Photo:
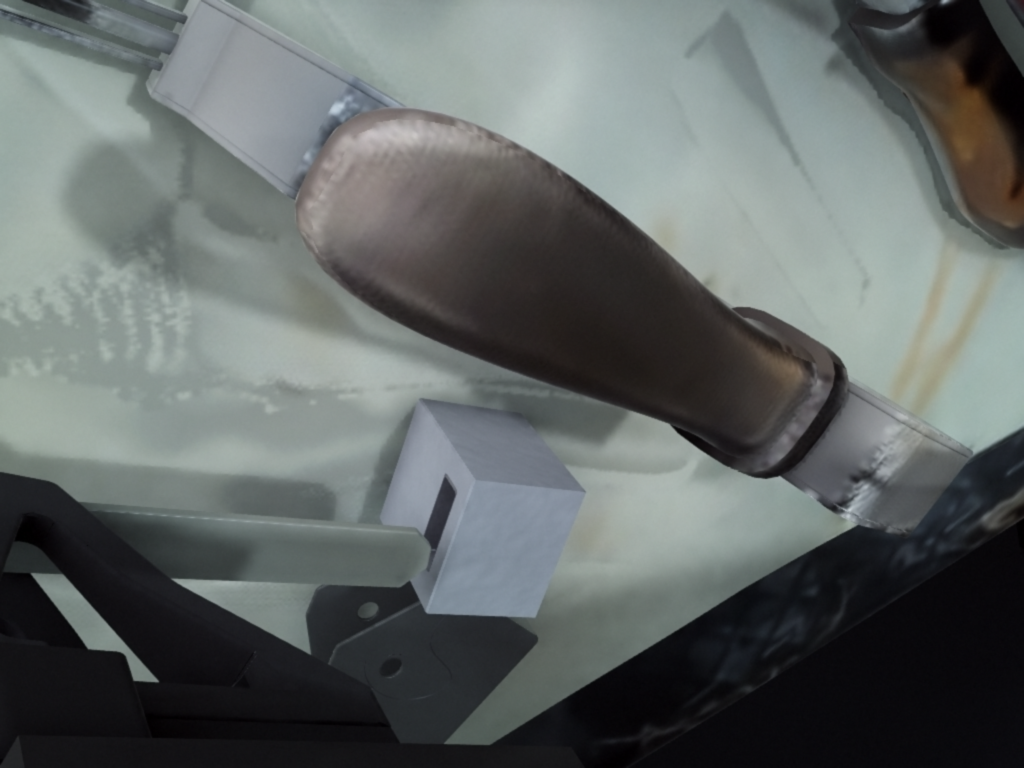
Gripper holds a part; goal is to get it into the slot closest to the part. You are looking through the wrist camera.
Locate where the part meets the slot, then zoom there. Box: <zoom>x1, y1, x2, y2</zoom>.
<zoom>240, 328, 680, 768</zoom>
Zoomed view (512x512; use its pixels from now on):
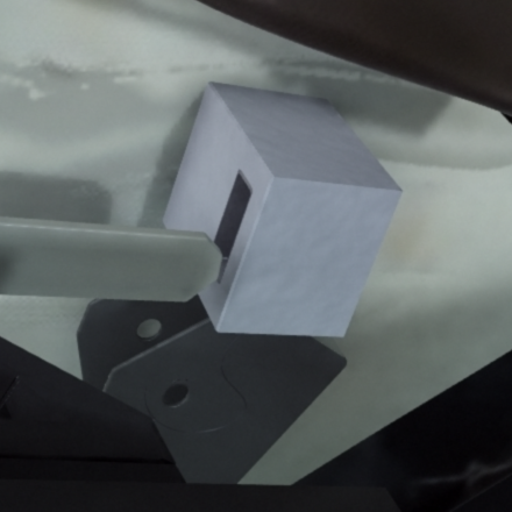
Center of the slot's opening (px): (229,226)
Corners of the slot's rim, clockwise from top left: (238,171), (251,192), (220,281), (208,258)
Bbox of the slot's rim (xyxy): [208, 171, 251, 281]
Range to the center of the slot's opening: 23.4 cm
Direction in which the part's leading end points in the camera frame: [0.85, 0.14, 0.50]
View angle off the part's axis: 63°
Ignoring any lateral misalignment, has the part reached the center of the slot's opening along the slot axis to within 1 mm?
No
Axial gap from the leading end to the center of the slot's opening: 5.7 mm
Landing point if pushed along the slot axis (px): (247,269)
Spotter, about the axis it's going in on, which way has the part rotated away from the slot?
Clockwise
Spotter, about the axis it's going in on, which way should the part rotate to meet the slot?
Counterclockwise
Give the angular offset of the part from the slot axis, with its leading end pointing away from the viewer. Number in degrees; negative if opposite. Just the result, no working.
+2
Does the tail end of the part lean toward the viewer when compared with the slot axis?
Yes
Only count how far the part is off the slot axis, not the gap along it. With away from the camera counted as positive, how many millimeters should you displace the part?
9.7 mm
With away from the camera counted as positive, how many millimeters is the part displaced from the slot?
-9.7 mm
